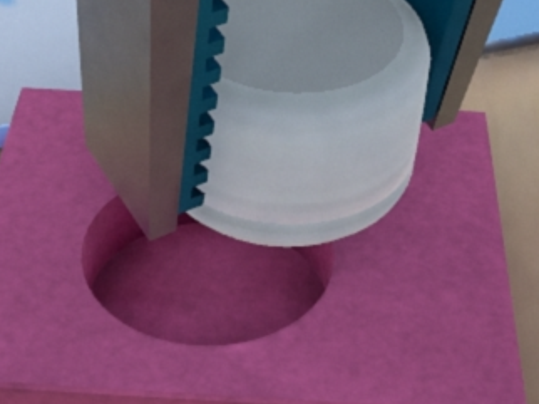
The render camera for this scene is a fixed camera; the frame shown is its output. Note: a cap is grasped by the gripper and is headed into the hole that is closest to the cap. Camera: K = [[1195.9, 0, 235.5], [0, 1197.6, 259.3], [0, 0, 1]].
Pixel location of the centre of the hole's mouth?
[208, 250]
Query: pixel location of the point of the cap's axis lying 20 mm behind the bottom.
[290, 37]
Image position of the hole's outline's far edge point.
[213, 168]
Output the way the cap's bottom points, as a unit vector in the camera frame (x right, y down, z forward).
[-0.02, 0.70, 0.71]
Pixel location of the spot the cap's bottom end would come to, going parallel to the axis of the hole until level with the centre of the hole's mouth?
[276, 258]
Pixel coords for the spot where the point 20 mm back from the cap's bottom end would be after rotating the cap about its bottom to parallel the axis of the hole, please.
[289, 36]
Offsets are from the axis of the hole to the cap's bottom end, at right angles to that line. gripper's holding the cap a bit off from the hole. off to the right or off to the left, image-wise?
to the right
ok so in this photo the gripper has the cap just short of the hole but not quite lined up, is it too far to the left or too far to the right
too far to the right
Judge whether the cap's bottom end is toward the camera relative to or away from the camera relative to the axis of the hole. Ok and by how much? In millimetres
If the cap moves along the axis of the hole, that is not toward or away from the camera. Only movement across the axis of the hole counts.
Toward, 1 mm
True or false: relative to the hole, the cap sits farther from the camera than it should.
False
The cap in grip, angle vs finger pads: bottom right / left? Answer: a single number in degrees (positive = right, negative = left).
0
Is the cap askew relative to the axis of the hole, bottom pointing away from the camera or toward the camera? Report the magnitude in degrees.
Away, 1°
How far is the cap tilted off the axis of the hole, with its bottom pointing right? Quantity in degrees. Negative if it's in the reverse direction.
0
